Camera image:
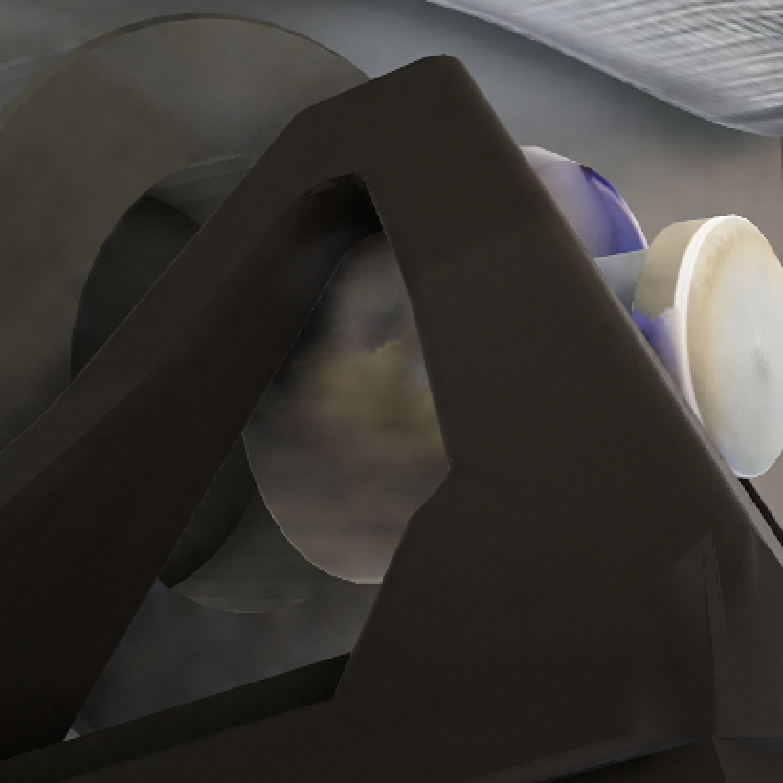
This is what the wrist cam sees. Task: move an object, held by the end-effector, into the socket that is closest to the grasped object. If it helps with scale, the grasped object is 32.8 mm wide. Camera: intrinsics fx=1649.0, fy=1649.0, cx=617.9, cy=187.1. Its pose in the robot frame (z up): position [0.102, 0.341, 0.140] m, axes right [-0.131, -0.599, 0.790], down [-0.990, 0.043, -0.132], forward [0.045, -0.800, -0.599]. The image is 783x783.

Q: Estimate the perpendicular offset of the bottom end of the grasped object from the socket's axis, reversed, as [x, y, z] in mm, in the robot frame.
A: [0.7, 2.1, 0.0]

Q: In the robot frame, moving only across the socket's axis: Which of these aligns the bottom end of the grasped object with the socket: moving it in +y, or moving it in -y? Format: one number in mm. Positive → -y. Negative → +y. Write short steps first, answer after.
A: Move down in the image ≈ -0.5 mm, along [-1.00, 0.06, 0.00]
Move away from the camera ≈ -2.1 mm, along [-0.06, -1.00, 0.00]
y: -0.5 × 0.06 + -2.1 × -1.0 = 2.1 mm
Answer: -2.1

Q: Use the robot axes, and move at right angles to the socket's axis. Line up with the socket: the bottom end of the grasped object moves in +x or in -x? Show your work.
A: Move down in the image ≈ -0.5 mm, along [-1.00, 0.06, 0.00]
Move away from the camera ≈ -2.1 mm, along [-0.06, -1.00, 0.00]
x: -0.5 × -1.0 + -2.1 × -0.06 = 0.6 mm
Answer: +x

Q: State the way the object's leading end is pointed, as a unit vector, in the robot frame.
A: [0.03, 0.14, -0.99]

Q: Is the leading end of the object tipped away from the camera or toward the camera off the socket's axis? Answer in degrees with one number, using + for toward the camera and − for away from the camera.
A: 8

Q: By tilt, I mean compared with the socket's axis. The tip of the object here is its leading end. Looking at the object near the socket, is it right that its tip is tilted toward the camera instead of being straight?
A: Yes

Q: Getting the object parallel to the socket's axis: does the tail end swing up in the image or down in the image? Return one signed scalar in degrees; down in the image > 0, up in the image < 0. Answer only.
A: -1

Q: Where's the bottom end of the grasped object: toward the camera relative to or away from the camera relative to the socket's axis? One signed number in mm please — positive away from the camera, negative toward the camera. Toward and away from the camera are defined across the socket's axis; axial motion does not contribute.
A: 2.1

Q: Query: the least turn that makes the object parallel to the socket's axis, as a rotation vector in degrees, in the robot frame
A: [-8, 2, 0]

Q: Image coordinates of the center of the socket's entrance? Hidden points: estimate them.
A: (263, 378)

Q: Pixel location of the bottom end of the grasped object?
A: (374, 374)

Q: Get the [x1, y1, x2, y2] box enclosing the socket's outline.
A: [69, 154, 420, 610]

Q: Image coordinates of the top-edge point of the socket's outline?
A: (247, 153)

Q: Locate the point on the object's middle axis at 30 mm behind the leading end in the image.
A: (708, 353)

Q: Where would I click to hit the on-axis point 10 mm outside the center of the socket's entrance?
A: (346, 370)

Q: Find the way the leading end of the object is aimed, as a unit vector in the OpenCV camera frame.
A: [-0.87, 0.11, 0.48]

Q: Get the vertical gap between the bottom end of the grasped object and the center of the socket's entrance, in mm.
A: 10.8 mm

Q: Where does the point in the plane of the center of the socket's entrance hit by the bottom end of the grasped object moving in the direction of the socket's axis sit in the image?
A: (283, 383)

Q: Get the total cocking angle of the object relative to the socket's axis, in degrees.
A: 8°

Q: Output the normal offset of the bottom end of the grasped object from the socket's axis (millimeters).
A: 2.2 mm
